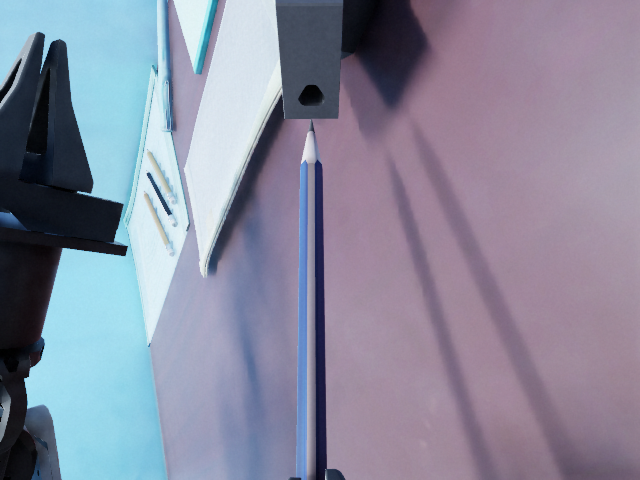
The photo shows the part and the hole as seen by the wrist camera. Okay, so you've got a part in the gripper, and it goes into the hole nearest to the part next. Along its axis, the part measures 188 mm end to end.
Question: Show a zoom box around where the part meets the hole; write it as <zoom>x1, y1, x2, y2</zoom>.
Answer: <zoom>230, 70, 370, 210</zoom>
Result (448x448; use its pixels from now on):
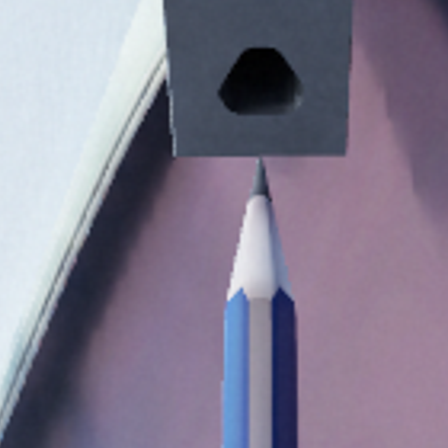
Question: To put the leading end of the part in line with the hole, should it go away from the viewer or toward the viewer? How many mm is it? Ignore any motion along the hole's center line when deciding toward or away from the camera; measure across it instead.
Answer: Toward, 4.7 mm
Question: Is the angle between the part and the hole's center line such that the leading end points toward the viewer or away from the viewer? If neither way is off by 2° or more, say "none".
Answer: Toward
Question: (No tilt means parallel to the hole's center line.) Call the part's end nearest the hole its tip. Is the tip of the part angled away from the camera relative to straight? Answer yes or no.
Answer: no
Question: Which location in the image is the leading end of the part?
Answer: (260, 159)
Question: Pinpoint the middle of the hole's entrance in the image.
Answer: (261, 85)
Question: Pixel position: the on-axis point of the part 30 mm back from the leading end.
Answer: (260, 400)
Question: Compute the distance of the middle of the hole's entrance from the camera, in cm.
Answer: 16.3 cm
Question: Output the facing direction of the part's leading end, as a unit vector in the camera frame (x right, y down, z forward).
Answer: [-0.01, -0.89, 0.45]
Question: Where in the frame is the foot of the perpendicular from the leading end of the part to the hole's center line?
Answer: (261, 123)
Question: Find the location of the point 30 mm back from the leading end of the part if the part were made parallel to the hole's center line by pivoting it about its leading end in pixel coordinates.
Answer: (259, 375)
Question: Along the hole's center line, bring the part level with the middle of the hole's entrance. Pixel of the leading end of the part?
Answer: (260, 120)
